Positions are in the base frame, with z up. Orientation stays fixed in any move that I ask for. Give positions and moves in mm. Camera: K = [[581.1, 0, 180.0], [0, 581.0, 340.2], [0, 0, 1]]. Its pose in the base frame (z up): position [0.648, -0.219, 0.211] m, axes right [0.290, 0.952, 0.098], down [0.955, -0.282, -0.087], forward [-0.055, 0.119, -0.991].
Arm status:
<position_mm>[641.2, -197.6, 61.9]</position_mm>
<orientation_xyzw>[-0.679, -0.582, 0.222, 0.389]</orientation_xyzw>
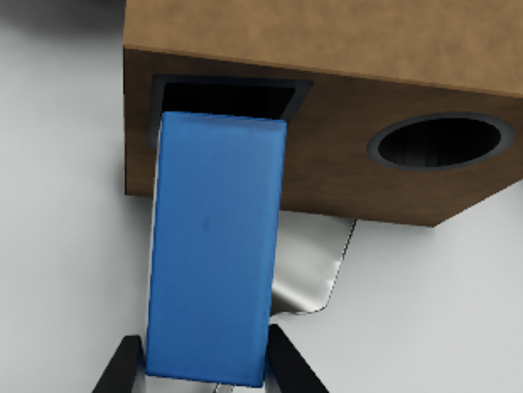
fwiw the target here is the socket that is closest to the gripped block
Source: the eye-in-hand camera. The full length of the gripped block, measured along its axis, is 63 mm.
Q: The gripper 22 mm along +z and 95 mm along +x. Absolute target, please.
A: [736.2, -197.6, 83.9]
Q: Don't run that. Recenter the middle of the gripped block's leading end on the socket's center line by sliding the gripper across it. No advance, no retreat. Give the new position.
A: [641.6, -196.6, 59.1]
